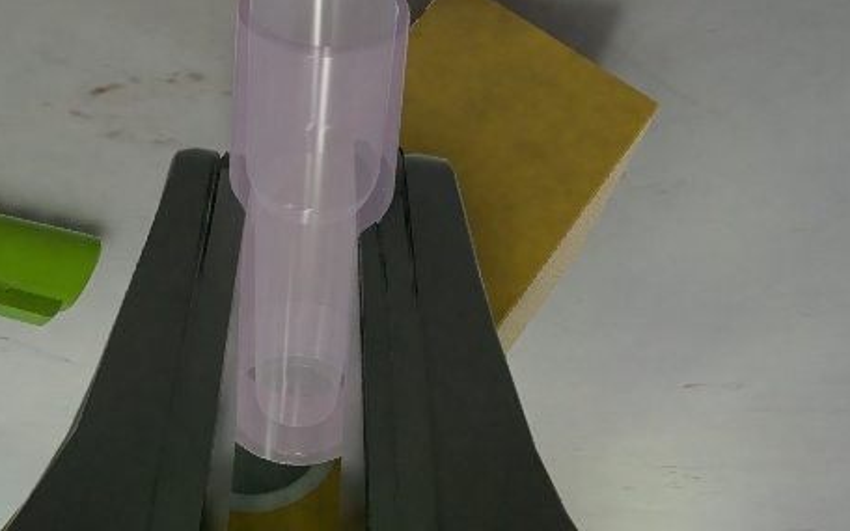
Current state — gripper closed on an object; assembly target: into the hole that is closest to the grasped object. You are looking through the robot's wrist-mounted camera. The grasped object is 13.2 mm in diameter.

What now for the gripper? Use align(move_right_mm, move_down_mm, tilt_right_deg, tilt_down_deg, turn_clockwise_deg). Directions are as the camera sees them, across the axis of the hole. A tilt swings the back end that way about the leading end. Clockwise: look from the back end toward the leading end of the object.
align(-3.9, -0.4, -3, 28, 0)
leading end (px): [296, 405]
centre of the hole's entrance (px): [251, 416]
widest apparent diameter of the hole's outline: 156 px
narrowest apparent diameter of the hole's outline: 153 px
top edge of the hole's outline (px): [251, 340]
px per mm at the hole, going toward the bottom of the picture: 11.2
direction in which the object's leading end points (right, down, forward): [-0.03, 0.78, 0.62]
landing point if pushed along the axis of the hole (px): [295, 420]
